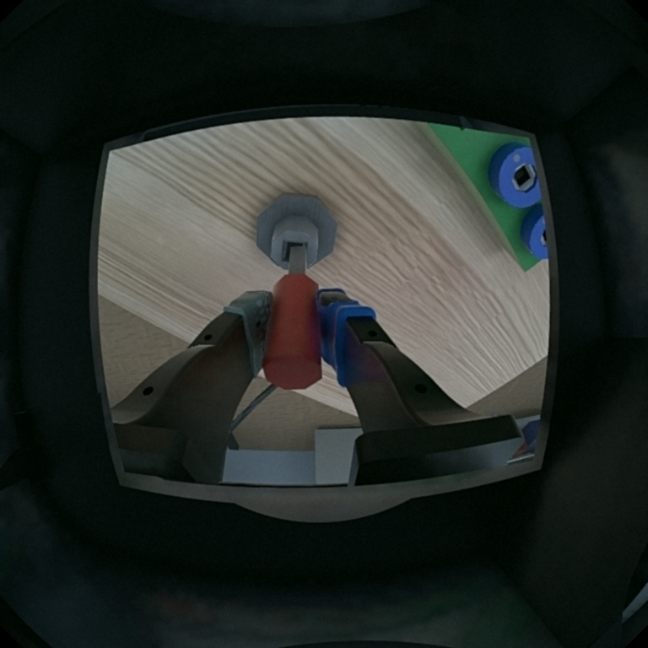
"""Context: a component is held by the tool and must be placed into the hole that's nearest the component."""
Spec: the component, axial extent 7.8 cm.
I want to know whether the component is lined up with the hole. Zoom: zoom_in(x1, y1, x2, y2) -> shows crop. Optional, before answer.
zoom_in(260, 200, 360, 300)
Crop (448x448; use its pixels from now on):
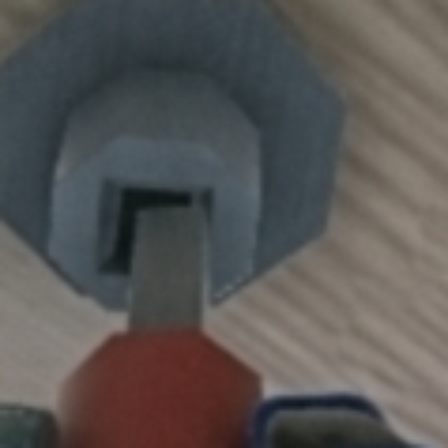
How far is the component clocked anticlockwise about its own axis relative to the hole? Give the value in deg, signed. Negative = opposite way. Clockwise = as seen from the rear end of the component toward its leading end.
9
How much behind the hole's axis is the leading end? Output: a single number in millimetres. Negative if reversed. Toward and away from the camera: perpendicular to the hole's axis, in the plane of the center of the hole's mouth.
-1.6
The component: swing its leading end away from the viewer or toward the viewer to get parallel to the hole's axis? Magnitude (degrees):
0°
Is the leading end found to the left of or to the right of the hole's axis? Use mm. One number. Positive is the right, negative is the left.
2.5
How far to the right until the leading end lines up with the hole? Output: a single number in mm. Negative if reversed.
-2.5
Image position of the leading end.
(174, 229)
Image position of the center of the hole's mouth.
(153, 230)
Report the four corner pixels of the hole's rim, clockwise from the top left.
(105, 181), (209, 190), (199, 278), (99, 270)
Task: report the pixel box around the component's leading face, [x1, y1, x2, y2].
[141, 200, 207, 257]
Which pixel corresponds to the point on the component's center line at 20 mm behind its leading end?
(168, 325)
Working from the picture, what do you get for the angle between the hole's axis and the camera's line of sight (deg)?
30
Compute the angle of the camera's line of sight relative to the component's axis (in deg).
30
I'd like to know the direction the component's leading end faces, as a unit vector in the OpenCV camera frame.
[-0.04, -0.69, 0.73]
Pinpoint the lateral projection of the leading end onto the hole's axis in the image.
(152, 239)
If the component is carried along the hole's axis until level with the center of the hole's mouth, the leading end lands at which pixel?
(175, 220)
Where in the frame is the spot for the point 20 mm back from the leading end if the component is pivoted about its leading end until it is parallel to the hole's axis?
(167, 324)
